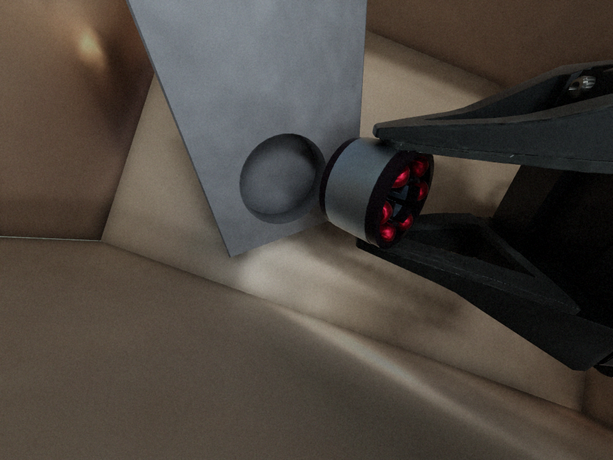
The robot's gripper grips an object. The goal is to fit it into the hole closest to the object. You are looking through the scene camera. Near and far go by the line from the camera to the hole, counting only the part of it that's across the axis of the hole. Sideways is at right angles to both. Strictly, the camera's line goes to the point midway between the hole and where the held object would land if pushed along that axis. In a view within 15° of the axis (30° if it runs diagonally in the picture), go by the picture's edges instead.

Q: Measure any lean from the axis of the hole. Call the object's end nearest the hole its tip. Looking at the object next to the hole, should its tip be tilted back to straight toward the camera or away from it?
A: Its tip should be tilted back away from the camera.
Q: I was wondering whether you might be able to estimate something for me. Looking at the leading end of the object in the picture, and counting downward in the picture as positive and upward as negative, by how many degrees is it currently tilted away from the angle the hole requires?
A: +11°
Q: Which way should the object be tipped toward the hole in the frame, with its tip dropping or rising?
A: rising
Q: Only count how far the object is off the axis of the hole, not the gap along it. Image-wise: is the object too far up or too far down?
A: Too far up
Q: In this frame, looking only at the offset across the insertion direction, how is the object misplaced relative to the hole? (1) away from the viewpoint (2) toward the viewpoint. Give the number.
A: 1
